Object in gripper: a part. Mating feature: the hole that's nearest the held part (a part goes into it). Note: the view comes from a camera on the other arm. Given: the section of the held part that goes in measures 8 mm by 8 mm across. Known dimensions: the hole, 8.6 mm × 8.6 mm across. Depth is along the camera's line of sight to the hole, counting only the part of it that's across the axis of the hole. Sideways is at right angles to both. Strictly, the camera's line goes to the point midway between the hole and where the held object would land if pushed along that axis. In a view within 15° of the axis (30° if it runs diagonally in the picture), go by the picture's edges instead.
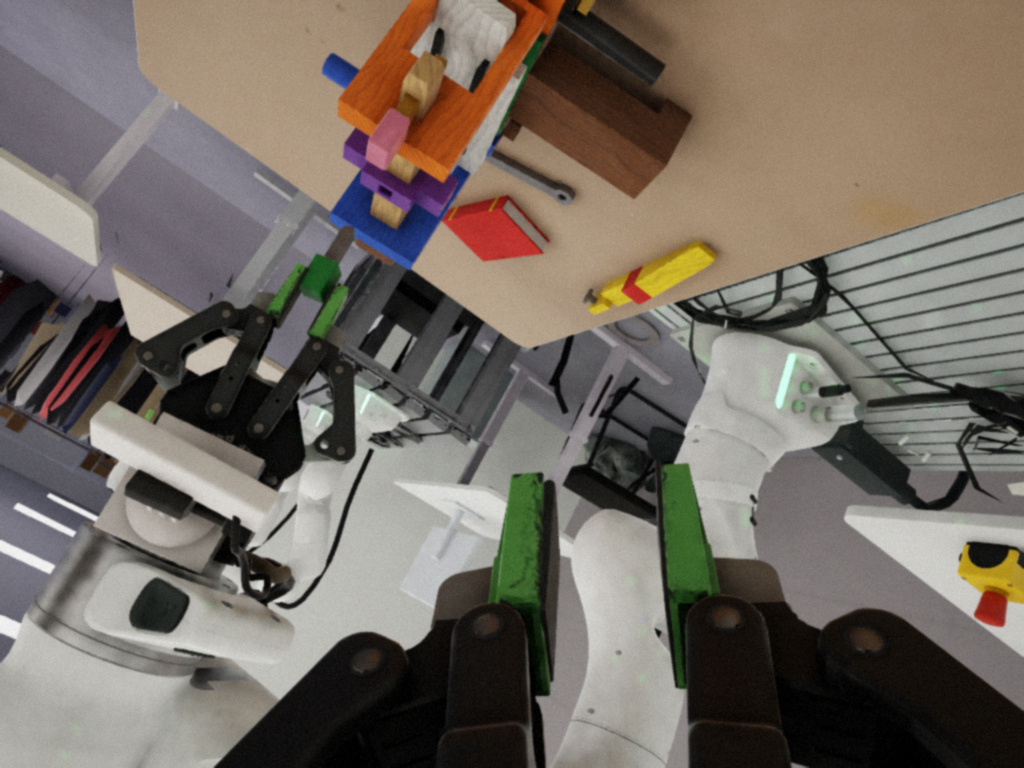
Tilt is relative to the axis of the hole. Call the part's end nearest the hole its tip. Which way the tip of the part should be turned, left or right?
It should be turned to the right.
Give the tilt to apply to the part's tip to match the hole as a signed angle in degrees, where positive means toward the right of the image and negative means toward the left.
+3°
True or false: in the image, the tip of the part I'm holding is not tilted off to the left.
False
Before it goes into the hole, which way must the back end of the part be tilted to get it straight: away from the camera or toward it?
The back end must be tilted 4° away from the camera.
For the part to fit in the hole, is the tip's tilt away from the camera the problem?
Yes
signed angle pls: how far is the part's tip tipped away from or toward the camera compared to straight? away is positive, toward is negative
+4°
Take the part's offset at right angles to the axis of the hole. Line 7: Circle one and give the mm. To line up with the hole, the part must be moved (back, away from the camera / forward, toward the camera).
Forward, toward the camera, 3.9 mm
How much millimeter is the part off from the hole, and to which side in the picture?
4.8 mm to the left
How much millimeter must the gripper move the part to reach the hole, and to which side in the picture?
4.8 mm to the right
